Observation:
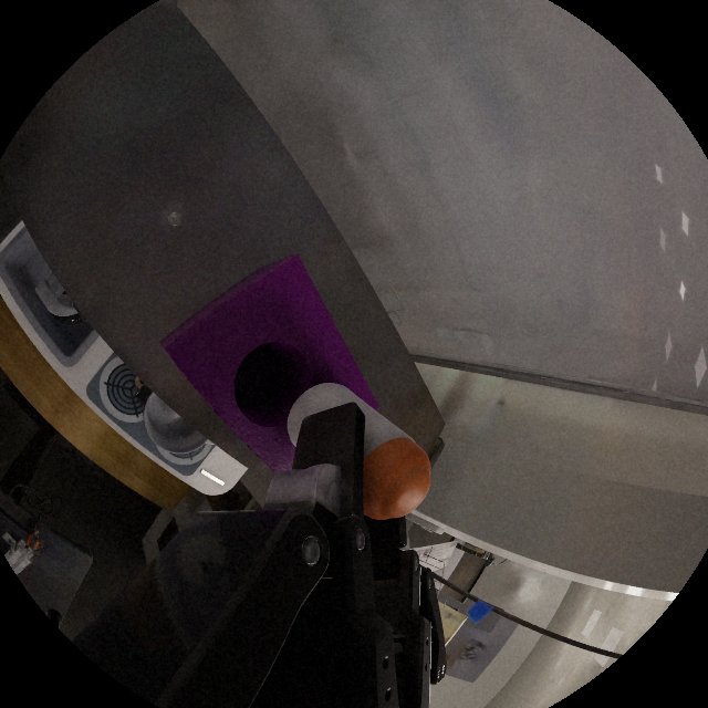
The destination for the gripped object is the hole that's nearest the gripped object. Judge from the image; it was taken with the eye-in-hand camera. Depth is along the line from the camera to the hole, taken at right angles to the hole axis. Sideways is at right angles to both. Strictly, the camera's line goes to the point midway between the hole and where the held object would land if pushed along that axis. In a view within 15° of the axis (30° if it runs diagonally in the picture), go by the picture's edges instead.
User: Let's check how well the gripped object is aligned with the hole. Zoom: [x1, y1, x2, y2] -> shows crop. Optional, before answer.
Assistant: [200, 230, 560, 590]
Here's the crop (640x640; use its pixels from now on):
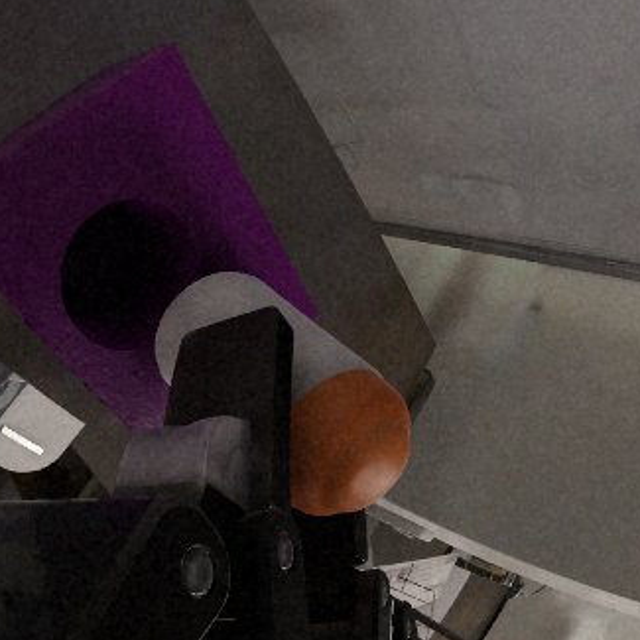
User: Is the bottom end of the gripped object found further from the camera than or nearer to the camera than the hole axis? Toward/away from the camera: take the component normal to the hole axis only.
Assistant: further
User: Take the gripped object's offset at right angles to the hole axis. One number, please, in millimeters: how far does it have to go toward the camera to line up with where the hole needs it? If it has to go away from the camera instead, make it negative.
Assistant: +25.8 mm
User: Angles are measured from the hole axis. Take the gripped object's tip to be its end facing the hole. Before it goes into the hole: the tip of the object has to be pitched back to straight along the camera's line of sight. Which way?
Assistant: Toward the lens
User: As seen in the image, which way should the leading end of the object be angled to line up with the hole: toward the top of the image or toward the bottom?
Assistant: bottom
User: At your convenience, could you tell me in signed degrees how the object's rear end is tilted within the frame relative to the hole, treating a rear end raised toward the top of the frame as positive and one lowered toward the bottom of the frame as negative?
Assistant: -12°
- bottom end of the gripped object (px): (215, 332)
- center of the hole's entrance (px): (133, 276)
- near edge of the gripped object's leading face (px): (163, 309)
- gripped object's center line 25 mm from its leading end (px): (268, 382)
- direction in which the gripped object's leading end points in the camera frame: [-0.55, -0.26, 0.80]
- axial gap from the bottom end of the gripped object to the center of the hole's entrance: 0.0038 m
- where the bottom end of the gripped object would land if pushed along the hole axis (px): (206, 328)
